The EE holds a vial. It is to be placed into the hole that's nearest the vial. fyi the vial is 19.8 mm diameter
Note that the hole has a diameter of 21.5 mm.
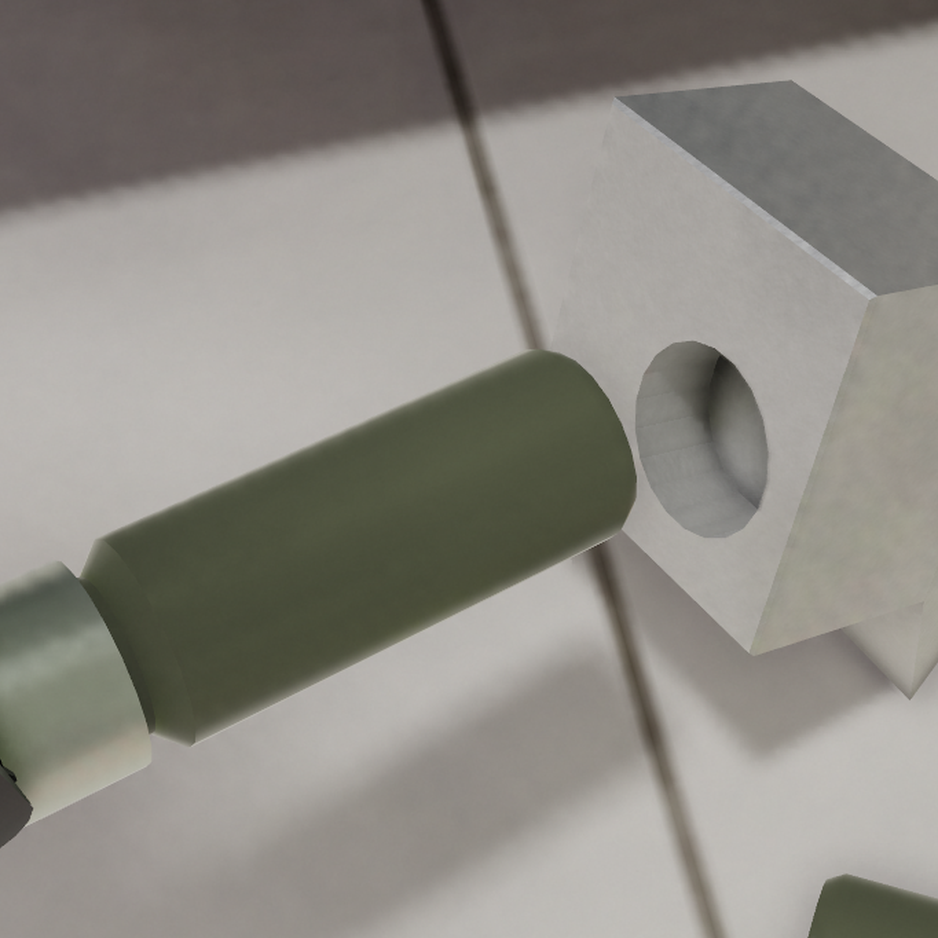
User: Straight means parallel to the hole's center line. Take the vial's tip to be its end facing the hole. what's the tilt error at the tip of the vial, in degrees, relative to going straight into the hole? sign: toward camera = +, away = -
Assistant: +11°
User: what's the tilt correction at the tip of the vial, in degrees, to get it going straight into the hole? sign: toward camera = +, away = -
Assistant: -11°
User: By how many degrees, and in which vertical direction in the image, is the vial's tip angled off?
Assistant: 11° up
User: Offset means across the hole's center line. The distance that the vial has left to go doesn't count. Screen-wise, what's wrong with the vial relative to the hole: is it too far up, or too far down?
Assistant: It's too far up on the screen.
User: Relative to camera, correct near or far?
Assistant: Far
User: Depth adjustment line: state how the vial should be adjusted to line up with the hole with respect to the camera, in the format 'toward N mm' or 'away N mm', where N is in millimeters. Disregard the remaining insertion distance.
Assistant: away 11.0 mm
